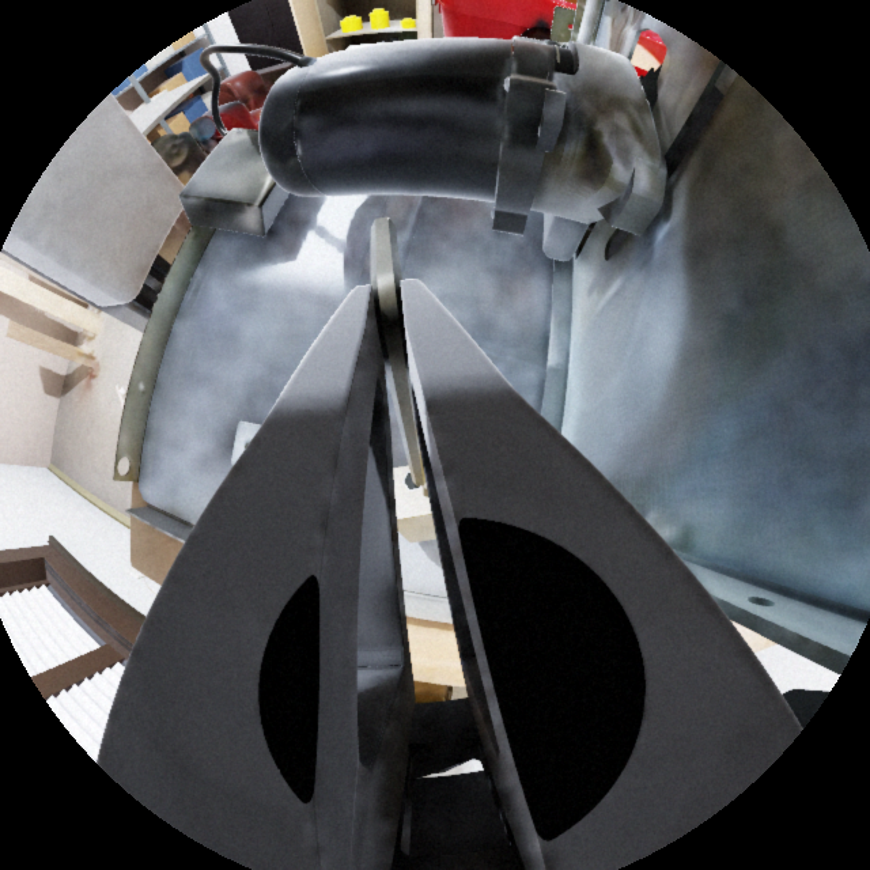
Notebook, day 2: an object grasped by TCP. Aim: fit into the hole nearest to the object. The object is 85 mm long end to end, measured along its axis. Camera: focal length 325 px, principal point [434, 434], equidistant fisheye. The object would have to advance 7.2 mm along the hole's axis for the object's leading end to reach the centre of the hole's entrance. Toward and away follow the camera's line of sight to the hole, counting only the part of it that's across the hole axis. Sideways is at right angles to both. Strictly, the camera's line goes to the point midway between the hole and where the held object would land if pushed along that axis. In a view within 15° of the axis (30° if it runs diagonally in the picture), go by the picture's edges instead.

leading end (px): [419, 480]
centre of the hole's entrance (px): [413, 480]
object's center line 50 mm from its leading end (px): [406, 406]
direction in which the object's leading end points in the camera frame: [0.02, 0.47, 0.88]
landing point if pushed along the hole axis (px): [422, 487]
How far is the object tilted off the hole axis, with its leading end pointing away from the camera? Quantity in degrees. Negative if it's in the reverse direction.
3
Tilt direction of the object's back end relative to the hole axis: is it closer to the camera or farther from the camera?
closer
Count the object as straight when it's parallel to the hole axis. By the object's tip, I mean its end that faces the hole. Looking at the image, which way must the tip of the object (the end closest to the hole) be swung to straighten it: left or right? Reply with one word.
right
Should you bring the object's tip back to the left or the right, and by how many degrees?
The right, 4°
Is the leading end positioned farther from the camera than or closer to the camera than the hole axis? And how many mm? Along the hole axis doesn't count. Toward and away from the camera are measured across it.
closer, 4.3 mm
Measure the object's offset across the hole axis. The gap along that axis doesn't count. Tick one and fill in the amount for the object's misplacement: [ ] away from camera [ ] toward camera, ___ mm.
Toward camera, 4.3 mm
